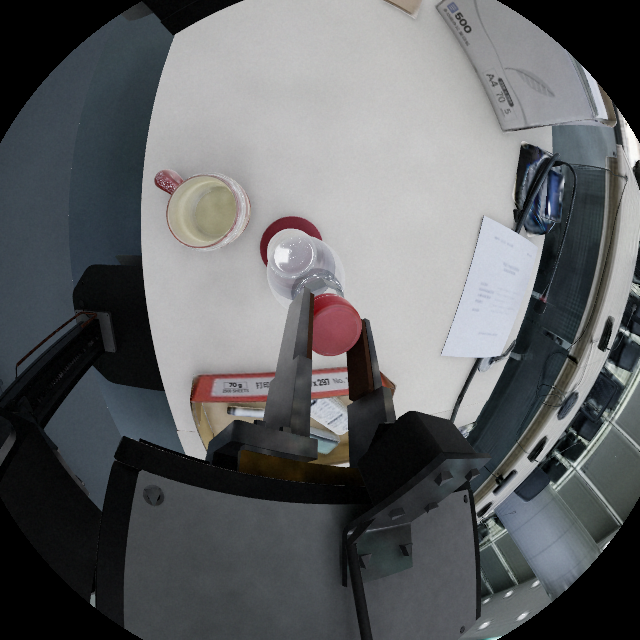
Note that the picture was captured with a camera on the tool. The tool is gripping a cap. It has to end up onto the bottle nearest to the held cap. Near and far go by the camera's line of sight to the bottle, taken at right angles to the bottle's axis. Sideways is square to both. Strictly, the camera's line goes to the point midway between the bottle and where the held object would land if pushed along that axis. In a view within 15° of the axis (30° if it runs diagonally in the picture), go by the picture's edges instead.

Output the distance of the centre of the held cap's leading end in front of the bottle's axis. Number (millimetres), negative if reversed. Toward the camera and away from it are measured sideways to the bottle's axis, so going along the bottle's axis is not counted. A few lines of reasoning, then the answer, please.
Leading end at (326, 318), bottle at (324, 306)
Gap along the axis ≈ 2.9 mm
Pushed straight on, it lands at (324, 317)
Its miss has a component of 9.2 px away from the viewer
Scale that way ≈ 1.55 px/mm
Offset = 9.2 / 1.55 = 5.9 mm
Final answer: -5.9
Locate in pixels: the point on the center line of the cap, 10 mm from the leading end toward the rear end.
(330, 326)
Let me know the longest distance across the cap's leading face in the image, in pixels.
55
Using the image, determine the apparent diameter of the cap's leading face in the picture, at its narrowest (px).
48
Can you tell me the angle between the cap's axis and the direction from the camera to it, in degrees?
28
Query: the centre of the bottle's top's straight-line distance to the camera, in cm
14.6 cm
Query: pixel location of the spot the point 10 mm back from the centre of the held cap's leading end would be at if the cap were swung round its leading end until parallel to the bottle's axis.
(330, 326)
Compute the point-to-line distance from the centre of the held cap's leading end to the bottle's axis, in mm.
6.6
